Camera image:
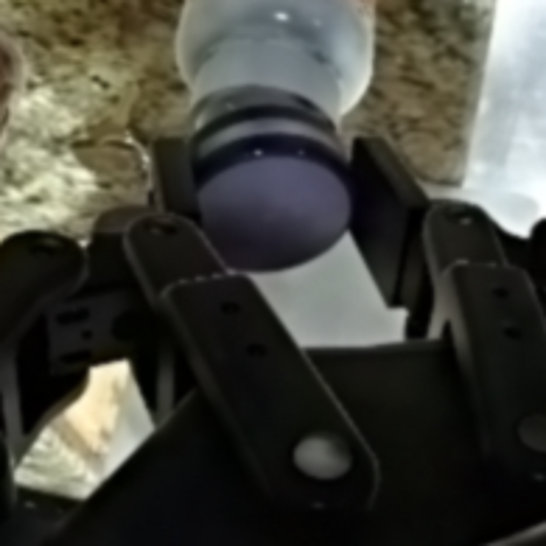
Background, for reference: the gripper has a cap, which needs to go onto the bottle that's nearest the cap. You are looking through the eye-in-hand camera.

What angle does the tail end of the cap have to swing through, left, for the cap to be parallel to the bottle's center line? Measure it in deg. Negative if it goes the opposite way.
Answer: 13
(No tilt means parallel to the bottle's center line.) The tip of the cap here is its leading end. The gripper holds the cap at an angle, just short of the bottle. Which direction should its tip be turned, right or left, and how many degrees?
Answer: Right, 13 degrees
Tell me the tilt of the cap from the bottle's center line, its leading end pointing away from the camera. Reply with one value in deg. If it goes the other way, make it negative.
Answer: 13
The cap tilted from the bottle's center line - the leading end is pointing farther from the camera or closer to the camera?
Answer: Farther
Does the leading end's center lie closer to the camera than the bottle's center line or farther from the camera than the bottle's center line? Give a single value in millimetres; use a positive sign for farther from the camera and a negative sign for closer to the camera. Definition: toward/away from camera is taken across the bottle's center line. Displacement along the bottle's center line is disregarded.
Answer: 2.0
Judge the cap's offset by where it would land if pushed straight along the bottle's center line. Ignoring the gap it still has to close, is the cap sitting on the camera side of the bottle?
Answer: No
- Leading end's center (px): [261, 171]
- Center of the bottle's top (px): [261, 136]
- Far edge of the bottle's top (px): [255, 179]
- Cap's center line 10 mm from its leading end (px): [266, 202]
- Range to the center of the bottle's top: 18.6 cm
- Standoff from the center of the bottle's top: 8.5 mm
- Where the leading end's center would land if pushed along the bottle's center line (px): [265, 142]
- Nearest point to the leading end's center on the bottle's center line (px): [257, 165]
